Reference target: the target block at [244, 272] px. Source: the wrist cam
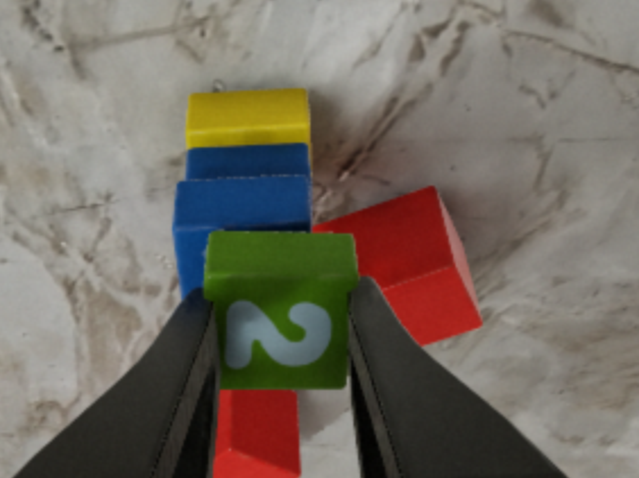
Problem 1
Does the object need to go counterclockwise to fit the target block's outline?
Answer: Yes
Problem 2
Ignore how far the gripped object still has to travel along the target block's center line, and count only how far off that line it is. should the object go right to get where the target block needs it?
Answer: no
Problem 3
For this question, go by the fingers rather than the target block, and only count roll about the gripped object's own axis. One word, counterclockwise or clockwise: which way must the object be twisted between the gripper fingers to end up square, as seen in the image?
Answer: counterclockwise
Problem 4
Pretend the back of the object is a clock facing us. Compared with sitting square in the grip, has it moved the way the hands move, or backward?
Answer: It has moved the way the hands move, 5.5°.
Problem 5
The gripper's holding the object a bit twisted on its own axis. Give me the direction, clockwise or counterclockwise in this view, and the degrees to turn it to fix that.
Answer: Counterclockwise, 5.5°
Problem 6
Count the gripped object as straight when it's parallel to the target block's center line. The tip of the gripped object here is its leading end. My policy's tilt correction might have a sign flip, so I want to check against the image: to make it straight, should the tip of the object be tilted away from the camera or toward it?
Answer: The tip should be tilted toward the camera.
